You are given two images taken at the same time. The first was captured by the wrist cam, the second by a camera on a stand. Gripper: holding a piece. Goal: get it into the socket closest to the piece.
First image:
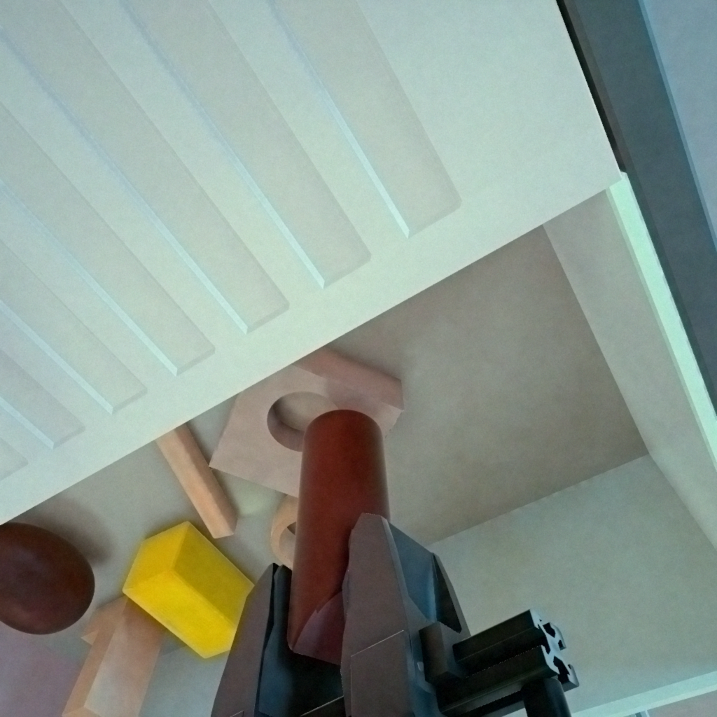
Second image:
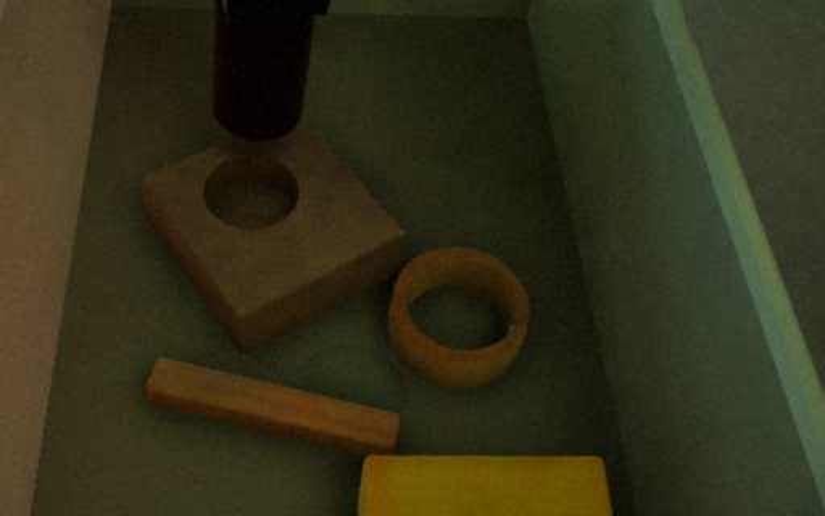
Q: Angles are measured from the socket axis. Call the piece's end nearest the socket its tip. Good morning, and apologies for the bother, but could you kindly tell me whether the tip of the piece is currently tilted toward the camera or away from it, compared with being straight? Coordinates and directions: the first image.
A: Toward
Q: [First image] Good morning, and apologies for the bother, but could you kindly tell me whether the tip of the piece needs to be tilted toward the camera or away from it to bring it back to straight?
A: Away
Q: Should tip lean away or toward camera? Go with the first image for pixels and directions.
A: away
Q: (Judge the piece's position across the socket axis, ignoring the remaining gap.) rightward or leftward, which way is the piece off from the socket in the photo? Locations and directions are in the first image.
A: rightward
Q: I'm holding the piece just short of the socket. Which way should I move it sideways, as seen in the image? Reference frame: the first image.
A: Left.
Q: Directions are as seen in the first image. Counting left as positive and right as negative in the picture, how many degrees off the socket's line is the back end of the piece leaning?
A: -2°
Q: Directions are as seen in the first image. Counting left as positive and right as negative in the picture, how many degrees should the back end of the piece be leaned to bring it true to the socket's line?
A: 2°
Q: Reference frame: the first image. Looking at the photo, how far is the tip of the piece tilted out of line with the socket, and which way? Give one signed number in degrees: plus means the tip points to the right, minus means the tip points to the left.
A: -2°
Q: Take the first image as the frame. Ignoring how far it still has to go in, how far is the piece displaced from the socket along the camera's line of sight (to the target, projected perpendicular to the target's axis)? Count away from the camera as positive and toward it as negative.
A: -9 mm
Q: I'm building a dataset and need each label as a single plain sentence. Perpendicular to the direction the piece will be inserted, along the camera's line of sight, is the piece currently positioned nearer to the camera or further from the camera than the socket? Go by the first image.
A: It is positioned nearer to the camera.
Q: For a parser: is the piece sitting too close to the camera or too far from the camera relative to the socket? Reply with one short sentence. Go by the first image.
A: It is too close to the camera.
